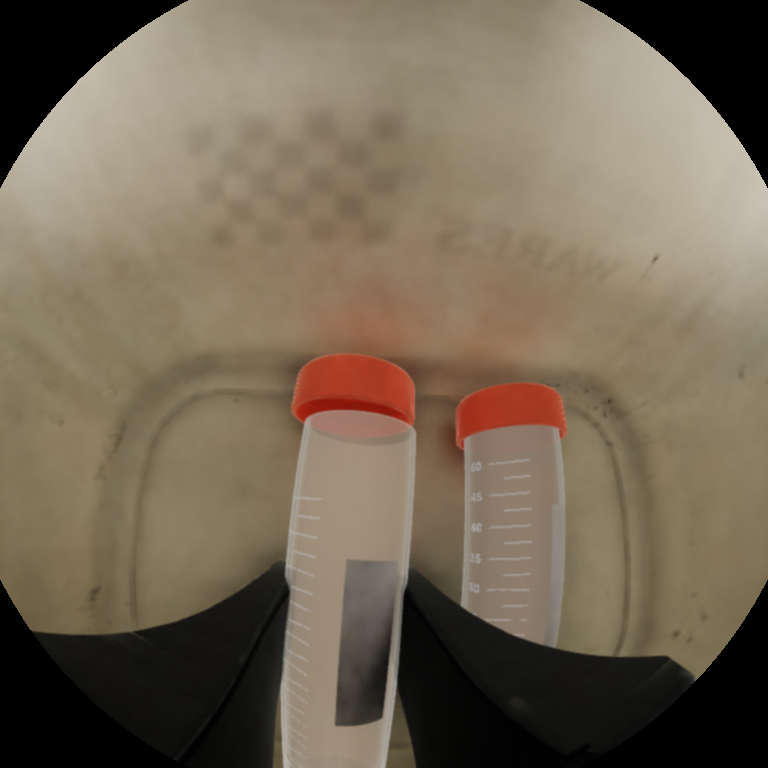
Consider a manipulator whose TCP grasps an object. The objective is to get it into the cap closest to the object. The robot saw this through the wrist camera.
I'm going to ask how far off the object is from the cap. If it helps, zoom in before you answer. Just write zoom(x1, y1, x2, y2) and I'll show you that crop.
zoom(140, 260, 600, 720)
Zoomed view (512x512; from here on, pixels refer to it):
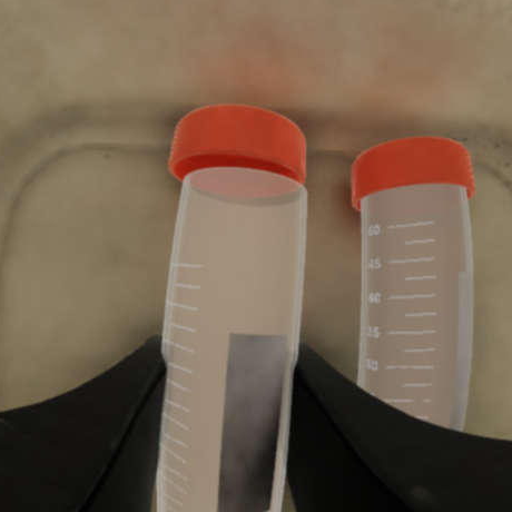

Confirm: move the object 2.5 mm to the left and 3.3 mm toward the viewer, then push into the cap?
No. That move goes the wrong way. Shift the object 2.5 mm to the left and 3.3 mm away from the viewer. Then push it straight in.

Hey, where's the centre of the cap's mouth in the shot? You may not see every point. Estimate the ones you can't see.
(236, 178)

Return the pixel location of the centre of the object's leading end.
(245, 190)

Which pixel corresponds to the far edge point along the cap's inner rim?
(235, 195)

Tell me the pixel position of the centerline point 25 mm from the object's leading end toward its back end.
(234, 295)

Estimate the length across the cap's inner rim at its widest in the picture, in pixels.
127

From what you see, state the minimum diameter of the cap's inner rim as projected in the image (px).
40

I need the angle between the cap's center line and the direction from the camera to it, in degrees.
72

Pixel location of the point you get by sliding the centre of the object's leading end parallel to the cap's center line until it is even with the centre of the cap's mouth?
(246, 175)
